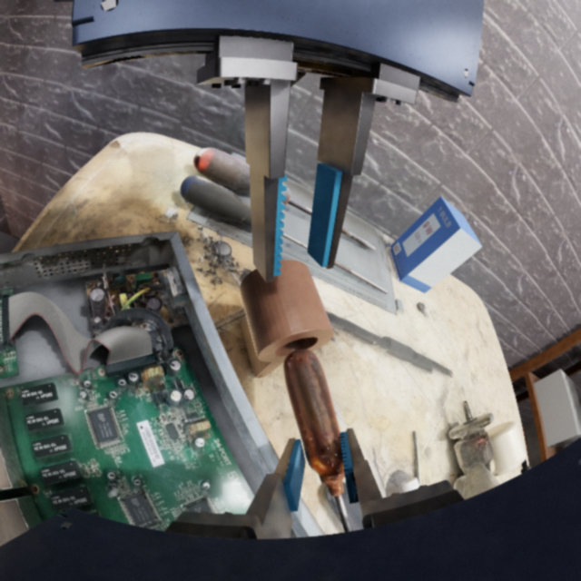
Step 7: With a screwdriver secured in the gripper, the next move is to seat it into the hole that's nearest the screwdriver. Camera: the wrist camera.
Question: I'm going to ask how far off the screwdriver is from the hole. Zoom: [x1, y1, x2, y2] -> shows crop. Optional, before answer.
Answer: [170, 290, 390, 510]
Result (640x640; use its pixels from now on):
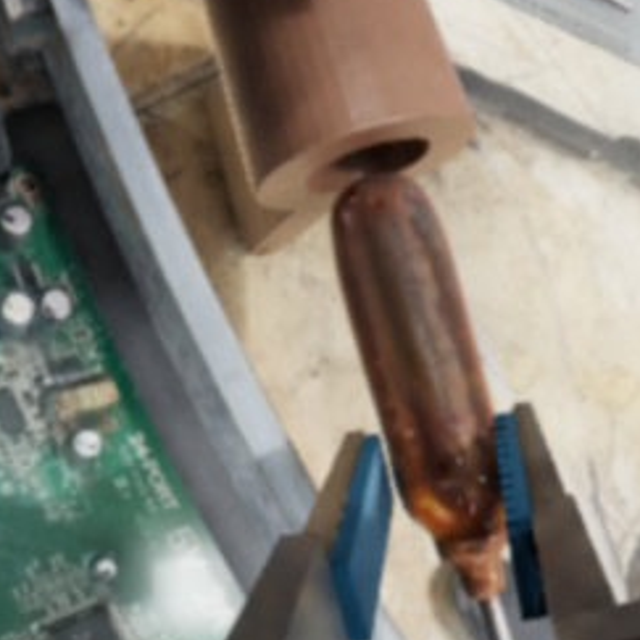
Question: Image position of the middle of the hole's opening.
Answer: x=367, y=167
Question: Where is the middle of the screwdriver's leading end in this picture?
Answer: x=370, y=183
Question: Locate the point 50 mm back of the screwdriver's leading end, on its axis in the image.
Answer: x=430, y=398
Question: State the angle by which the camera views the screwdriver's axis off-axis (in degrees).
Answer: 63 deg
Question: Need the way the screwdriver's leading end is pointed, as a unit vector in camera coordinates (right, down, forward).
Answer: [-0.22, -0.74, 0.64]
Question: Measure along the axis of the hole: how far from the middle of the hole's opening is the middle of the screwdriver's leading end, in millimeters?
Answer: 2.4 mm
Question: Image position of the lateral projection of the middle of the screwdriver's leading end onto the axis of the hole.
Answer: x=370, y=177
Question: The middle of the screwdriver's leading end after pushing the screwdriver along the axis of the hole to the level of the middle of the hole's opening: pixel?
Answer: x=367, y=174
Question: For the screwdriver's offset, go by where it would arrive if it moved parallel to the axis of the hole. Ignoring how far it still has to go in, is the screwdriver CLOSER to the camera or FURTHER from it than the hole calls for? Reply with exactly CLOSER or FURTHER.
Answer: FURTHER
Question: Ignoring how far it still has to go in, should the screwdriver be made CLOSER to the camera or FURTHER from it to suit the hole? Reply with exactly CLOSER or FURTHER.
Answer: CLOSER
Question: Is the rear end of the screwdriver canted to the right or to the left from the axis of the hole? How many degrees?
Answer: left, 3 deg
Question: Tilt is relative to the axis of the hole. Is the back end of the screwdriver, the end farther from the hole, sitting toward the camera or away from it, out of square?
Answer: Toward the camera
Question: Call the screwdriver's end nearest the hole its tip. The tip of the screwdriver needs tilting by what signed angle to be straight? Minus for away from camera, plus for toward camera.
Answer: +12°
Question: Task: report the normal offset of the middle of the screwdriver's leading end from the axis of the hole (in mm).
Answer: 5.2 mm
